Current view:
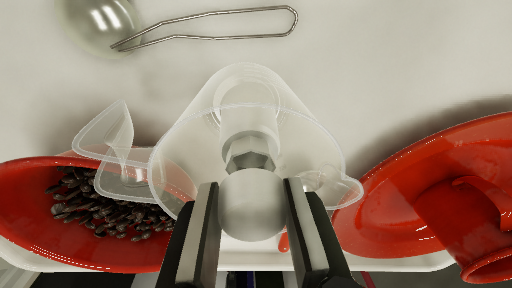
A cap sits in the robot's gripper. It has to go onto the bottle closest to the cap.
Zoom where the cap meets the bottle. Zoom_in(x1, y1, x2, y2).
zoom_in(190, 120, 320, 250)
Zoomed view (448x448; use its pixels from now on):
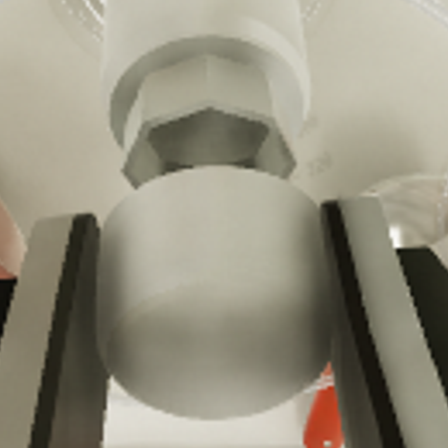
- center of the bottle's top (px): (209, 168)
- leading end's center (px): (215, 257)
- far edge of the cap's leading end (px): (219, 332)
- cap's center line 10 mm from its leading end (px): (217, 319)
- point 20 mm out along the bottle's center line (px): (215, 279)
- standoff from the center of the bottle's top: 14.2 mm
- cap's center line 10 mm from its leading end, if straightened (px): (218, 323)
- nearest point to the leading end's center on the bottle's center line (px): (213, 243)
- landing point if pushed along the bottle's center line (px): (211, 182)
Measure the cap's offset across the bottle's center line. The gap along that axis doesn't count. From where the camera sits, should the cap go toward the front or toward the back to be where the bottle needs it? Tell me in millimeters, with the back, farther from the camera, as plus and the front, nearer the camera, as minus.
-3.0 mm
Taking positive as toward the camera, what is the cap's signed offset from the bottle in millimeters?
-3.0 mm
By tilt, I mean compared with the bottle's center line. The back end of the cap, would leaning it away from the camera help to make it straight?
Yes
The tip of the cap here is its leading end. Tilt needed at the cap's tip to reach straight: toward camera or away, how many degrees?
Toward, 4°
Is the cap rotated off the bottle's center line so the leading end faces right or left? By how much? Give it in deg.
1 degree right
